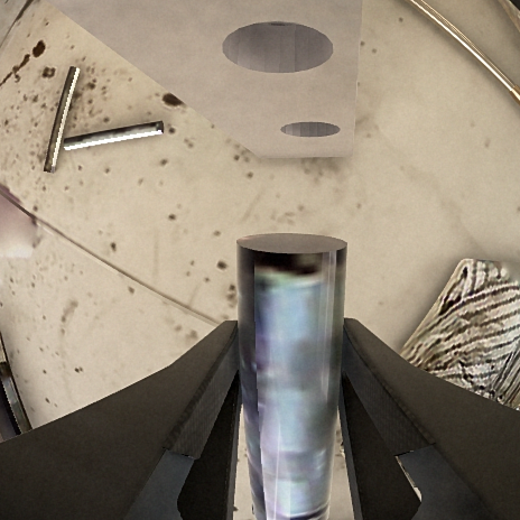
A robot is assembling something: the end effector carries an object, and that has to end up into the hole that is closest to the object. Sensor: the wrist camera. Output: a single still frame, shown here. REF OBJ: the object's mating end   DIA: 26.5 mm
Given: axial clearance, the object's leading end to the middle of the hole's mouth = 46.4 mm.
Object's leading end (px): (291, 241)
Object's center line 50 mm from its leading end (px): (290, 411)
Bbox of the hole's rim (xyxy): [222, 21, 333, 73]
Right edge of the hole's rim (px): (333, 52)
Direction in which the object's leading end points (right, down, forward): [0.03, -1.00, -0.03]
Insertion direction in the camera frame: [0.00, -1.00, 0.09]
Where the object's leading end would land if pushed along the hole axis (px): (293, 61)
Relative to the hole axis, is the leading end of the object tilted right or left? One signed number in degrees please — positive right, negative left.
1
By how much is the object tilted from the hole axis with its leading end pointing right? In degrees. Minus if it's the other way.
1
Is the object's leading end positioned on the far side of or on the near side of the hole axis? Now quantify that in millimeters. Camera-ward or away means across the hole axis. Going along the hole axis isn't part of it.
Far side, 6 mm
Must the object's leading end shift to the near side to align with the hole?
Yes
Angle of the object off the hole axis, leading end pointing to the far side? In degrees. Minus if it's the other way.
-7
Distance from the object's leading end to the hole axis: 7 mm
